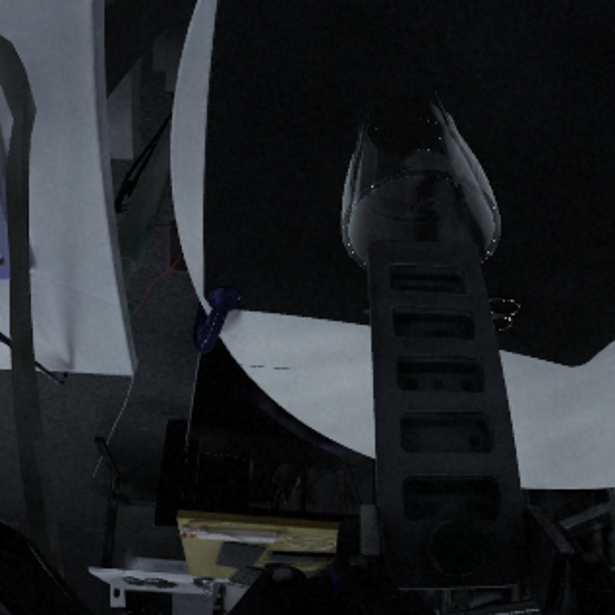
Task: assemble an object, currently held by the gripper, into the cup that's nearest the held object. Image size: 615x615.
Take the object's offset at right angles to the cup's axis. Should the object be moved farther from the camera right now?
Yes

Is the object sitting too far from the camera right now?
No

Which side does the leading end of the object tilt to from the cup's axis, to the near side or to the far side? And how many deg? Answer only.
far side, 0.9°

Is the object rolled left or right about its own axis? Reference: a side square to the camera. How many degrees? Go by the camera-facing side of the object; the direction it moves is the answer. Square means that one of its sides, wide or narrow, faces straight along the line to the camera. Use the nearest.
right, 14.3°

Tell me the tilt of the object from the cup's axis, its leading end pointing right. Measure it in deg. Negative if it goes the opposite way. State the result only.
-0.4

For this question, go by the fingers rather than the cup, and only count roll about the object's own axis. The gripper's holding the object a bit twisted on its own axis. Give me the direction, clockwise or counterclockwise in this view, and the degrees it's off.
Clockwise, 2.5°

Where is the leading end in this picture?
(421, 243)

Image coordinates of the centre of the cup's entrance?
(421, 233)

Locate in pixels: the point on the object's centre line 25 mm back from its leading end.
(427, 282)

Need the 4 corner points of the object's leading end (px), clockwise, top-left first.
(373, 238), (468, 243), (466, 250), (373, 245)

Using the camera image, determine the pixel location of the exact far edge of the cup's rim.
(428, 281)

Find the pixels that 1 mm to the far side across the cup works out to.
1.5

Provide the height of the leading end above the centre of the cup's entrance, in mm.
17.1 mm

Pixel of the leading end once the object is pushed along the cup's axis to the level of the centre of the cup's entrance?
(417, 220)
